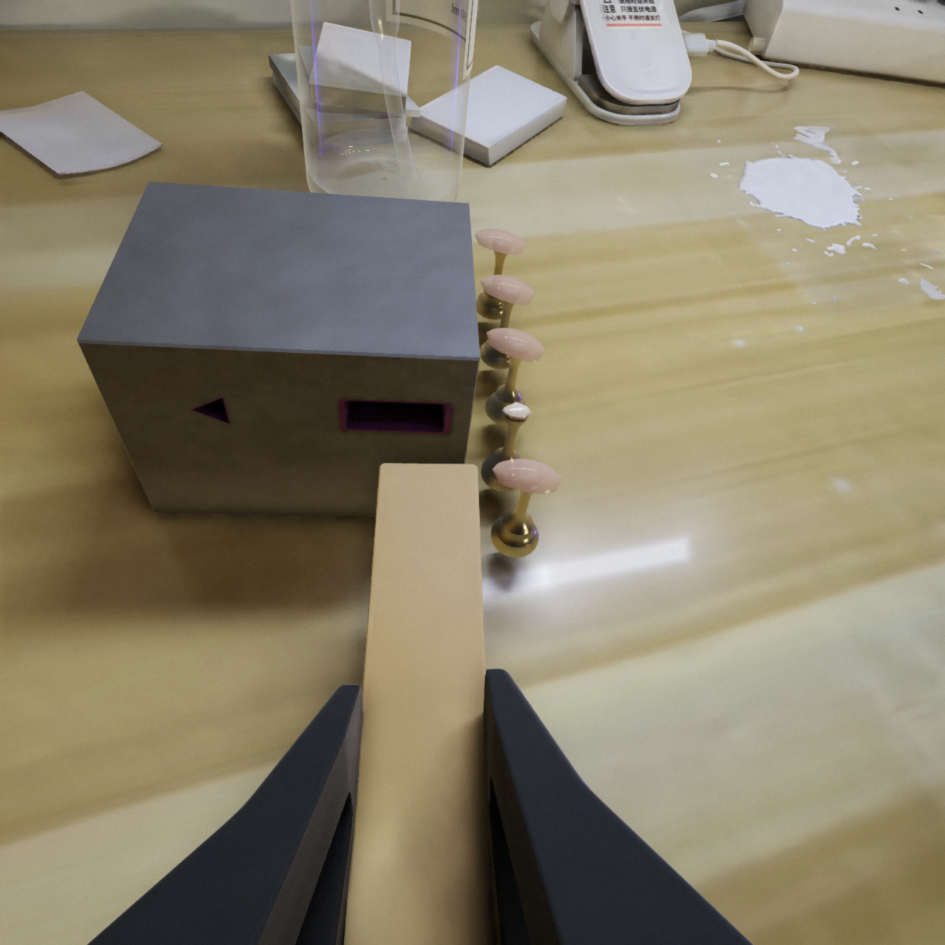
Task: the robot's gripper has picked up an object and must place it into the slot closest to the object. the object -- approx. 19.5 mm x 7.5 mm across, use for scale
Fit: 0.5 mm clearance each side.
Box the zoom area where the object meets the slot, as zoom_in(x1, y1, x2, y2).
zoom_in(120, 330, 700, 910)
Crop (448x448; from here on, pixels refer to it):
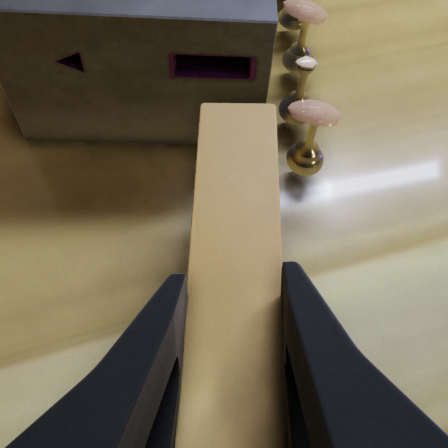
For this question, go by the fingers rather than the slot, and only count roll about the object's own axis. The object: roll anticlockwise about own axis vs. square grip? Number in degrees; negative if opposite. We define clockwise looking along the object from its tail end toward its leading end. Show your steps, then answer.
Across its leading end, its midline runs from [201, 110] to [275, 111]
Square in the fingers, that would run from [201, 111] to [275, 111]
So it's rolled about 1° clockwise
So: -1
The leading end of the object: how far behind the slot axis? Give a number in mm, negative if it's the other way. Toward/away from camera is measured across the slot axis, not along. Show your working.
Leading end at [238, 111], slot at [212, 67]
Gap along the axis ≈ 11.8 mm
Pushed straight in, it lands at [238, 77]
Its miss has a component of 10.0 px away from the viewer
Scale that way ≈ 2.46 px/mm
Offset = 10.0 / 2.46 = 4.1 mm
So: 4.1
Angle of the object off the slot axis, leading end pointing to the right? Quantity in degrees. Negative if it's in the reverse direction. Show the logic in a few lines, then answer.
Leading end at [238, 111]
50 mm back along its center line: [234, 302]
If it were straight, that would be at [239, 303]
The difference has a component of 4.7 px to the left
At about 4.89 px/mm, that's 4.7 / 4.89 = 1.0 mm
Its tail end leans asin(1.0 / 50) = 1° that way, so its leading end points to the right
So: 1
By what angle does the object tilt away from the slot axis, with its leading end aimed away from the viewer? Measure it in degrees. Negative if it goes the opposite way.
1
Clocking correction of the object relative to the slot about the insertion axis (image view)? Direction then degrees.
CW 3 deg
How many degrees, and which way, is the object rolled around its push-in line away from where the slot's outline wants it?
3° counterclockwise.
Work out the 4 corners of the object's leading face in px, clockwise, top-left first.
[200, 101], [276, 102], [274, 120], [201, 119]
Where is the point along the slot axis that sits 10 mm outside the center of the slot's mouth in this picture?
[211, 95]
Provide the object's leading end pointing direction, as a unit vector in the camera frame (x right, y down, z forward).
[-0.02, -0.78, 0.63]
